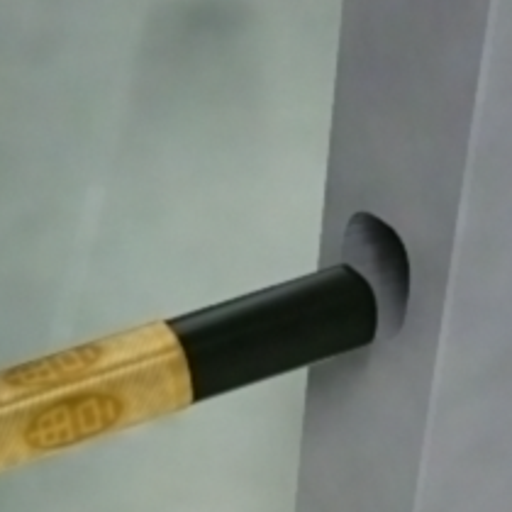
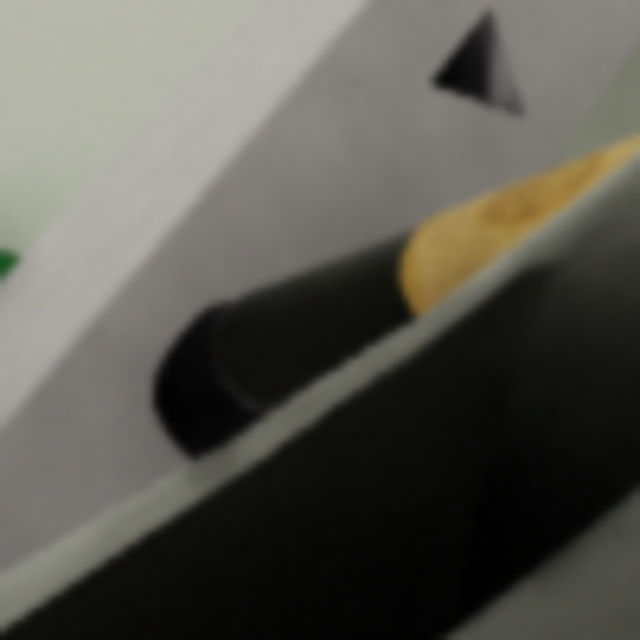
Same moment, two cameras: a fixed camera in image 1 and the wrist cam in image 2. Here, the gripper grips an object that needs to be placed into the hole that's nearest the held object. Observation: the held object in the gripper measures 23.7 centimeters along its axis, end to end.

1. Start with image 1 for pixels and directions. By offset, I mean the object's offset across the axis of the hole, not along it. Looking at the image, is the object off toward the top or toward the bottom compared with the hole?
It's off toward the bottom of the image.
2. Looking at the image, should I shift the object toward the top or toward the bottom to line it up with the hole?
Shift it toward the top of the image.
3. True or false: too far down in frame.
True
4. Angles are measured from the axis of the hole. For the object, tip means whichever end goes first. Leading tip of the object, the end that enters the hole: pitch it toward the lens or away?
Away
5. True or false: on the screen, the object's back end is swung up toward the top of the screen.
False
